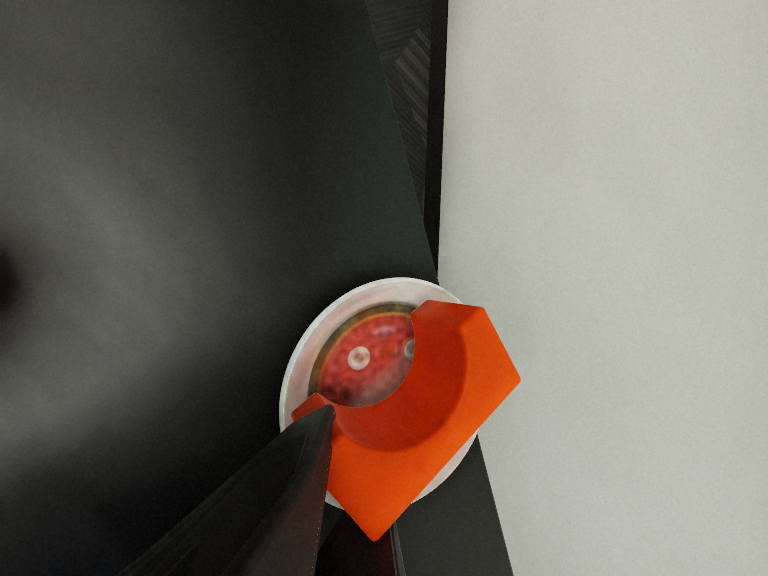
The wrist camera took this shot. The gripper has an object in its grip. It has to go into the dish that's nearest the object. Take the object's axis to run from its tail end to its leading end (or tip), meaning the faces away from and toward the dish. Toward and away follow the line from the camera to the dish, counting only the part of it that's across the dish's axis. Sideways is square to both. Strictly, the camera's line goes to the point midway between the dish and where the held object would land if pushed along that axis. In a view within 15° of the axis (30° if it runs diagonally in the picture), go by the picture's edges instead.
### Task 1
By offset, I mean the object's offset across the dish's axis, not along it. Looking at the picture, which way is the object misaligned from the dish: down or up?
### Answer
Up
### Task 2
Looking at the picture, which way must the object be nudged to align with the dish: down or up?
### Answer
Down
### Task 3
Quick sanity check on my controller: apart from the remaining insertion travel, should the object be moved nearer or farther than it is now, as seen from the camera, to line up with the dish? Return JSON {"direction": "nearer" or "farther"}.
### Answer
{"direction": "farther"}
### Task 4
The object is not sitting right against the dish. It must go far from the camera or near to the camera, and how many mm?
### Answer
Far from the camera, by 10.5 mm.
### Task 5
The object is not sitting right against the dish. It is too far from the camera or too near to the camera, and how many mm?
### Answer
Too near to the camera, by 10.5 mm.
